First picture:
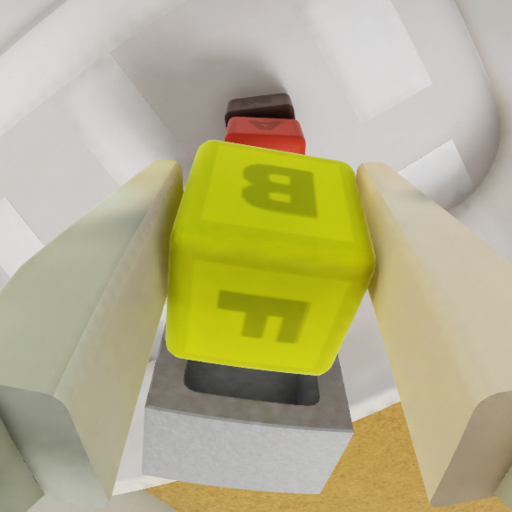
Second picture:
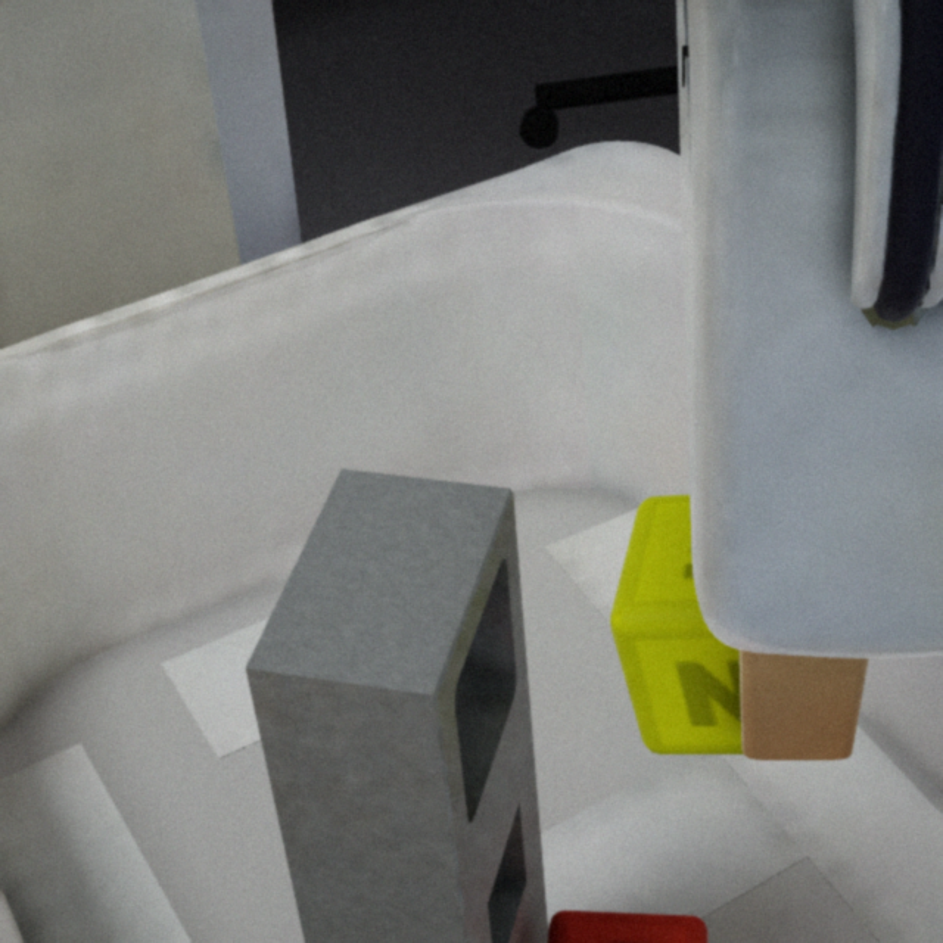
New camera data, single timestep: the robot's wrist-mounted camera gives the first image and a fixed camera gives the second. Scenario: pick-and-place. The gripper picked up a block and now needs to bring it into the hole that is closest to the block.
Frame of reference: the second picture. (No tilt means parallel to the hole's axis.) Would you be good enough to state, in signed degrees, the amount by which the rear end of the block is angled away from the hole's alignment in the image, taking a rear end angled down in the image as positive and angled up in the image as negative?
-8°
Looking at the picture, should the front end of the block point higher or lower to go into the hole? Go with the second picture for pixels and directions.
higher
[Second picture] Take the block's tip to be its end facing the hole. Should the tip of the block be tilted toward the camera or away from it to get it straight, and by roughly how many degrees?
Toward the camera, 7°
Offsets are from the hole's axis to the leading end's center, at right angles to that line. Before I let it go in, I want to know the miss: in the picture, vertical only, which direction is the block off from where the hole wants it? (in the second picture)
Up
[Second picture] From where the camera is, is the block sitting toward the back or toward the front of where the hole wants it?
front
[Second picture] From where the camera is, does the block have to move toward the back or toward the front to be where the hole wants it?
back
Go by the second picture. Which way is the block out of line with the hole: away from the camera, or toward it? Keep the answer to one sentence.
It is out of line toward the camera.
